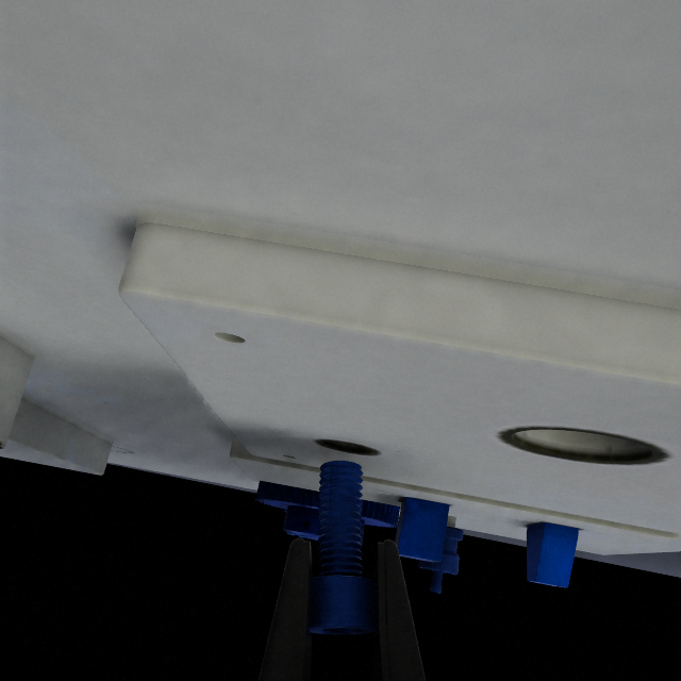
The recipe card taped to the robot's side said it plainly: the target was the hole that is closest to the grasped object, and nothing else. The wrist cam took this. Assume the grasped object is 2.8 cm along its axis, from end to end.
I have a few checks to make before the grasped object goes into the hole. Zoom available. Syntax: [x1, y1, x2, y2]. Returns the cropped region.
[210, 420, 470, 680]
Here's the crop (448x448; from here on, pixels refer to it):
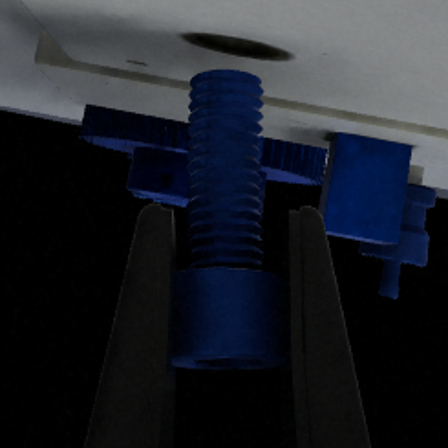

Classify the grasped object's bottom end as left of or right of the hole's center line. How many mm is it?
0 mm

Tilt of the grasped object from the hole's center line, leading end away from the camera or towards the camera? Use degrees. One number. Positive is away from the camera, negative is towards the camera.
11

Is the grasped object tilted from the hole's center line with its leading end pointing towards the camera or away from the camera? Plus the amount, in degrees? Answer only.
11° away

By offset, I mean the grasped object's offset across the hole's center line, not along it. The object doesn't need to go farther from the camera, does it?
Yes, it does.

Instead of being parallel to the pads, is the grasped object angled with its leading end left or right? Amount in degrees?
1° left

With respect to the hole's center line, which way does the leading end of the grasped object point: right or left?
Left

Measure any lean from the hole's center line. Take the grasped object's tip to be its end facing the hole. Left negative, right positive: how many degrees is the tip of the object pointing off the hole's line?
-10°
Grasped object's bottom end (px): (226, 80)
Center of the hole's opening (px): (237, 46)
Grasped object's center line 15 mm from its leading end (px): (227, 224)
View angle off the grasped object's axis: 72°
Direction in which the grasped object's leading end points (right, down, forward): [0.00, -0.88, 0.47]
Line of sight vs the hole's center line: 81°
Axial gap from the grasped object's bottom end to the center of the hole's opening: 4 mm
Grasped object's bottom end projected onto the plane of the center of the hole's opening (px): (233, 42)
